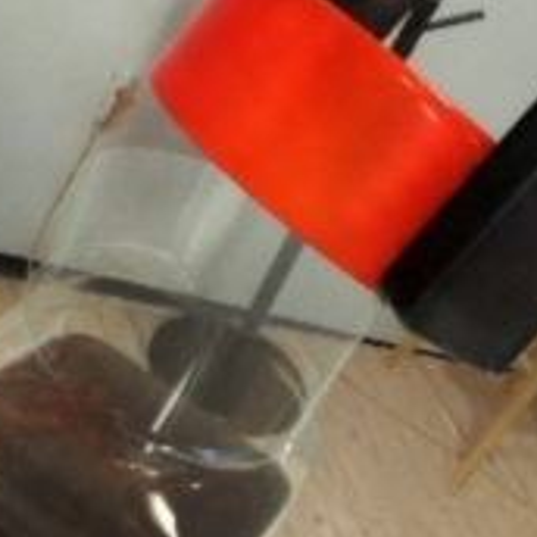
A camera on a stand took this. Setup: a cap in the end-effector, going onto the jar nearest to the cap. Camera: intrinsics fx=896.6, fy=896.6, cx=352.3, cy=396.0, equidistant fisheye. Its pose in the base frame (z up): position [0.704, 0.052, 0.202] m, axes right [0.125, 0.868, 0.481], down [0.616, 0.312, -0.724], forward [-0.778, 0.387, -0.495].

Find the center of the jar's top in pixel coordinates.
(230, 236)
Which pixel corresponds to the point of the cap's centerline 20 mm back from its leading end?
(404, 84)
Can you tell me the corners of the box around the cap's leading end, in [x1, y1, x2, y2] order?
[145, 72, 464, 334]
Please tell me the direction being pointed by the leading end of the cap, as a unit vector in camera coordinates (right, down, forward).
[-0.63, 0.71, 0.31]
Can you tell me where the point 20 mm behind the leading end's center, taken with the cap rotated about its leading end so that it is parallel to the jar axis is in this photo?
(383, 72)
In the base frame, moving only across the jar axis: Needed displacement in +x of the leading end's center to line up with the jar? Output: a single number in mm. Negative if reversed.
-7.8
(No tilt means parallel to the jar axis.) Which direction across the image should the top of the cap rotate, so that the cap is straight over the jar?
Left
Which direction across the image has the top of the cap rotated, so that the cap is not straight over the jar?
Right
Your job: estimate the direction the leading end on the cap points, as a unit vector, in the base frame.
[0.12, -0.21, -0.97]
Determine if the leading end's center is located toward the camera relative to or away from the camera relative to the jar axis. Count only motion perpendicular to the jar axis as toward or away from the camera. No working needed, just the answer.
Toward
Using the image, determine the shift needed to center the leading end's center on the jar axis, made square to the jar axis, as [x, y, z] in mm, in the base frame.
[-7.8, -5.6, 0.0]
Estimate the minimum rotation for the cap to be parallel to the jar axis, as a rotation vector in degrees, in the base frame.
[12, 7, 0]
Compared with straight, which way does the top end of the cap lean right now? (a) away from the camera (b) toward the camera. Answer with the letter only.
a
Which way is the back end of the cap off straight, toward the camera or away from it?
Away from the camera, by 10°.
